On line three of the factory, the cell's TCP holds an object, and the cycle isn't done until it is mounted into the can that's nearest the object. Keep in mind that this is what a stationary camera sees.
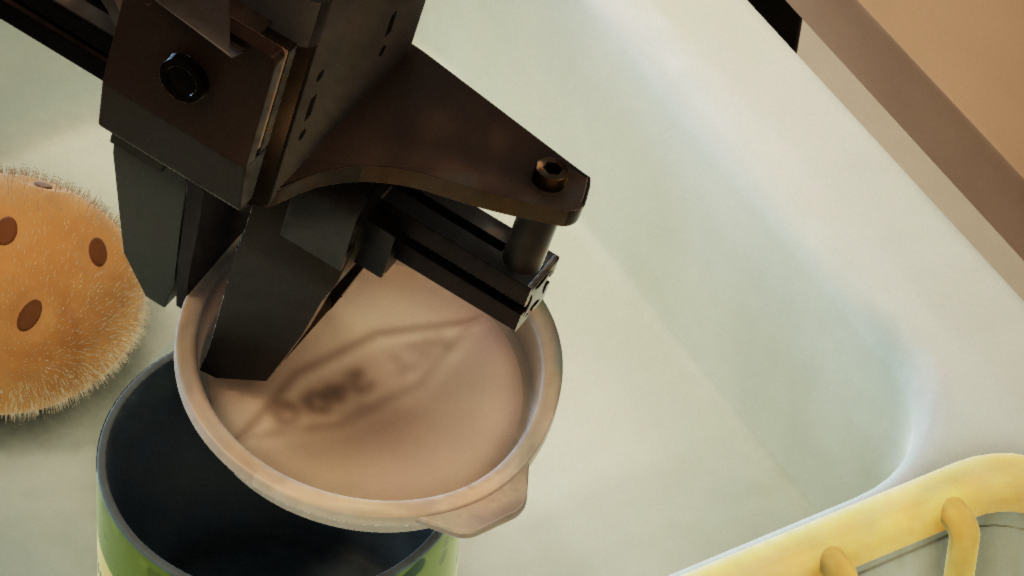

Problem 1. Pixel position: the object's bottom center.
(365, 390)

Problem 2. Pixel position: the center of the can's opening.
(281, 459)

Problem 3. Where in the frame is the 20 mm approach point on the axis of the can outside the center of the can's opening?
(285, 380)

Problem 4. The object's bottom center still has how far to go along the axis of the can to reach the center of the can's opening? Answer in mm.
23 mm

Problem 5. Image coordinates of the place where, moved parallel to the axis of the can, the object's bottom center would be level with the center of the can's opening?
(359, 480)

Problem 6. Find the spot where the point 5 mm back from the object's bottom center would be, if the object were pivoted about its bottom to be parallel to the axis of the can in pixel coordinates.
(366, 370)

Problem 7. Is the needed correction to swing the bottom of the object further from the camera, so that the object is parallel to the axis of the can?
no

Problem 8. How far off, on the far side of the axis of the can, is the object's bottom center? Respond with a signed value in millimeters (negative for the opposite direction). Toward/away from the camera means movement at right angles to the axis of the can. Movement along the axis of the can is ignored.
-4
